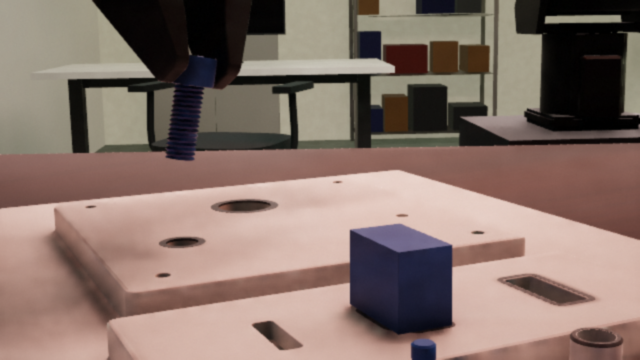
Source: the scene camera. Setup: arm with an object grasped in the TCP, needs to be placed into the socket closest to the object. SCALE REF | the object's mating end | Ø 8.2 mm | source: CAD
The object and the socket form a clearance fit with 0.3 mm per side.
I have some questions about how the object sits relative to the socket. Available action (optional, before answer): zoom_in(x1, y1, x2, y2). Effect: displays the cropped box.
zoom_in(20, 0, 330, 310)
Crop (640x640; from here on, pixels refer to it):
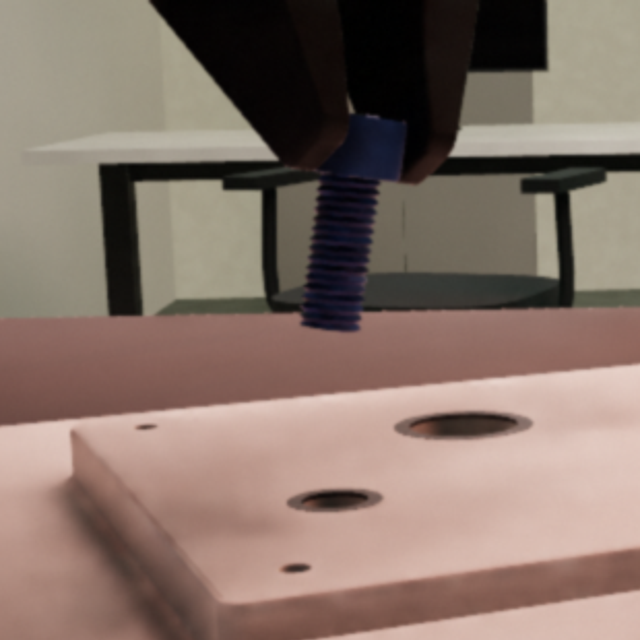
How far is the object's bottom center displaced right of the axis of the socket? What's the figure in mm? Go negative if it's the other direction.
0.3
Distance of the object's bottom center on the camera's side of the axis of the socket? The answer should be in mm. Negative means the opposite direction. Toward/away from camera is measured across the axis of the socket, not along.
0.3
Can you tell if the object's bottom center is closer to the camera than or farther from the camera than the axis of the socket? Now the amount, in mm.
Closer, 0.3 mm
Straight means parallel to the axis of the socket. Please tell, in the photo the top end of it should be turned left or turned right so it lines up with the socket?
left
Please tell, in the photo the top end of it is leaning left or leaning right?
right
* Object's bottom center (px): (329, 327)
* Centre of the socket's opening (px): (335, 499)
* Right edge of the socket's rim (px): (368, 497)
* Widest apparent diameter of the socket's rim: 67 px
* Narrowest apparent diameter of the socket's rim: 16 px
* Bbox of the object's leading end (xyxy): [298, 322, 360, 332]
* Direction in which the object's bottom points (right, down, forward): [-0.14, 0.98, 0.10]
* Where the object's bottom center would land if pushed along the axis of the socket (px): (337, 500)
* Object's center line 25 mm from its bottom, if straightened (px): (320, 134)
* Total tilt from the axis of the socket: 10°
